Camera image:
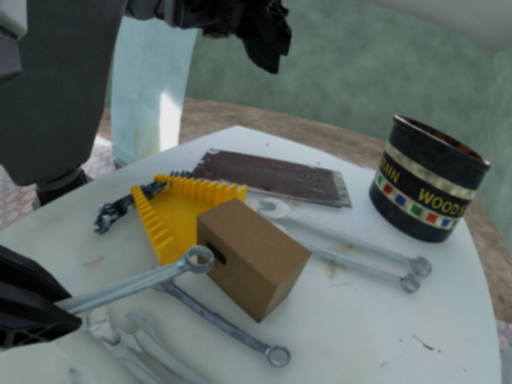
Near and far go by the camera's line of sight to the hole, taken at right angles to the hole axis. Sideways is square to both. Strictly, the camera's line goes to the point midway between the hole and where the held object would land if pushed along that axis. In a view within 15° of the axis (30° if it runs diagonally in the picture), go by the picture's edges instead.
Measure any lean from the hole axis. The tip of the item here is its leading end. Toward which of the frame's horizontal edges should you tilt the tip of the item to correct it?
Toward the top edge
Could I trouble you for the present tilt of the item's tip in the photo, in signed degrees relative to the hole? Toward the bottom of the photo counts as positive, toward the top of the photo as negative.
+7°
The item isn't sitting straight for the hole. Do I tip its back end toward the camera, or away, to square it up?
Away
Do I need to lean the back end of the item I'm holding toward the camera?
No.
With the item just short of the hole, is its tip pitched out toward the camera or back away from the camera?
Back away from the camera
